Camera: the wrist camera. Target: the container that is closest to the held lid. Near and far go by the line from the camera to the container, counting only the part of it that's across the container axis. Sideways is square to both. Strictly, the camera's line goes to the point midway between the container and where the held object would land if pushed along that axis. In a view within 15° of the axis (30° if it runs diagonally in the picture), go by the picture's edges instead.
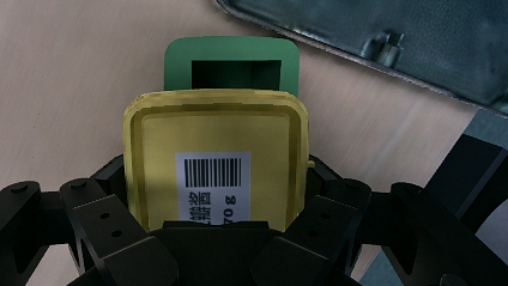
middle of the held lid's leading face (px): (220, 191)
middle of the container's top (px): (233, 120)
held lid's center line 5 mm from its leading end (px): (220, 197)
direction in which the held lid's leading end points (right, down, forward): [-0.02, -0.28, 0.96]
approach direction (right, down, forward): [-0.20, -0.27, 0.94]
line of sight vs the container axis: 22 degrees
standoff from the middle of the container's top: 31.3 mm
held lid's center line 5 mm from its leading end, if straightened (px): (222, 197)
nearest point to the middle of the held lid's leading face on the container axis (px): (251, 142)
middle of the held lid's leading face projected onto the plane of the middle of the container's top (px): (208, 160)
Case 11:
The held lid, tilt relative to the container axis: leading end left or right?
right
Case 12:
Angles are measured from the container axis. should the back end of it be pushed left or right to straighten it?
right
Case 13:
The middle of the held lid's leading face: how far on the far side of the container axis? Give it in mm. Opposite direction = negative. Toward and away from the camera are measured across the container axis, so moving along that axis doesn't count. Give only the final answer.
+12.7
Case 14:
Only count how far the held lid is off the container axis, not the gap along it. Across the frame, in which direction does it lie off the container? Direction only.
left
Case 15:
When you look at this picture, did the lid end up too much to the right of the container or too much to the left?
left
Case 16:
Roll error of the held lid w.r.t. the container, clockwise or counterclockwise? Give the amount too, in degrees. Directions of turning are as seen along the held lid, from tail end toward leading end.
counterclockwise, 1 degree
